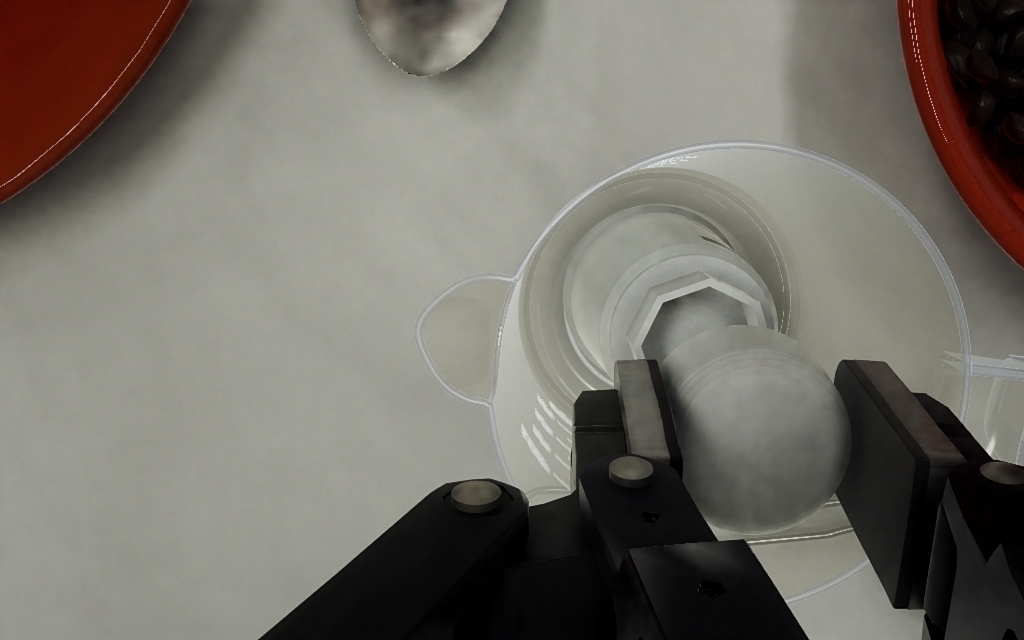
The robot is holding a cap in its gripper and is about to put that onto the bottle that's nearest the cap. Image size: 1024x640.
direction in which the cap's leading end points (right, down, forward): [0.03, -0.13, 0.99]
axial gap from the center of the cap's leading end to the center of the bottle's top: 25.3 mm
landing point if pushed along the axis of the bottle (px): (708, 385)

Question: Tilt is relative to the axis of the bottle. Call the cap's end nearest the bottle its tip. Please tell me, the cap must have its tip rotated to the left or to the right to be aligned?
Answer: To the left.

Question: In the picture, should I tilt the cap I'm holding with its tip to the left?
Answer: Yes
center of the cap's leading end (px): (738, 422)

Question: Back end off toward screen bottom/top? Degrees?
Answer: Toward screen top, 2°

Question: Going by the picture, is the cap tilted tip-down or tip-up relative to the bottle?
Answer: tip-down

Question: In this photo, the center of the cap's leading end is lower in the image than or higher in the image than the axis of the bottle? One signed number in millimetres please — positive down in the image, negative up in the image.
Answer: 7.0

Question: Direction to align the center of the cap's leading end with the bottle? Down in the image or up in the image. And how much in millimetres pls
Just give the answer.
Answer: up, 7.0 mm
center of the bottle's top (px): (704, 349)
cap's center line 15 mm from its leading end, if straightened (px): (761, 450)
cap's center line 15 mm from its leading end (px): (757, 446)
